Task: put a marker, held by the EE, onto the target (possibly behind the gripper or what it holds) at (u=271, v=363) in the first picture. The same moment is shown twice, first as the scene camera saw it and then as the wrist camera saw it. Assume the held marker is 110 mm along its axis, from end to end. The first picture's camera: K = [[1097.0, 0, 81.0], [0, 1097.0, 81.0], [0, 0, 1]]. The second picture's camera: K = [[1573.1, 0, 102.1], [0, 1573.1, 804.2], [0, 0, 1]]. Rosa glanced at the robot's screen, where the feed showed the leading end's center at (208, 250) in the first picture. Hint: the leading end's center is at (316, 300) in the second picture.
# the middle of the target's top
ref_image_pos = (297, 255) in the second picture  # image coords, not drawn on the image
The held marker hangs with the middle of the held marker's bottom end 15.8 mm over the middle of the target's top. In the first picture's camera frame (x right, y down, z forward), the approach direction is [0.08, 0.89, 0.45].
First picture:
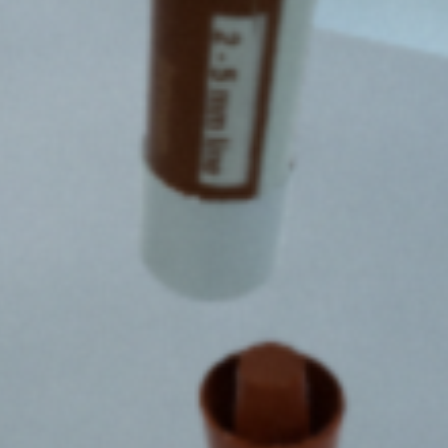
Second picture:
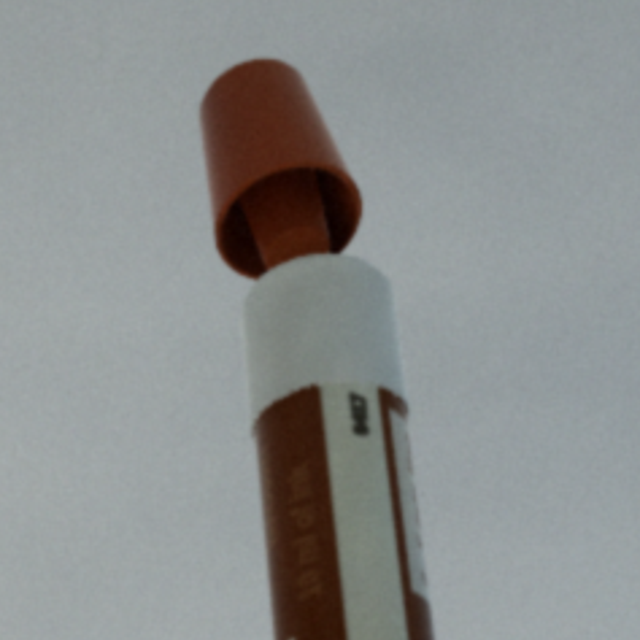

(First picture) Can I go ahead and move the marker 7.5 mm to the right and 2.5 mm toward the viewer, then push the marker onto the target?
No. Swing the marker's tail end 5 deg to the left and 10 deg away from the viewer, pivoting on its leading end. Then make that move, and push it straight on.
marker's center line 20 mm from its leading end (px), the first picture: (219, 128)
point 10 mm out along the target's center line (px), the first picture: (270, 301)
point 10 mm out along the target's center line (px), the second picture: (314, 312)
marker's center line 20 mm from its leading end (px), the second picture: (332, 450)
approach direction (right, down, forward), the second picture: [-0.15, -0.87, 0.48]
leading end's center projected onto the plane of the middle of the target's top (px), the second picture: (288, 206)
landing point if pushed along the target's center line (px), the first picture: (212, 349)
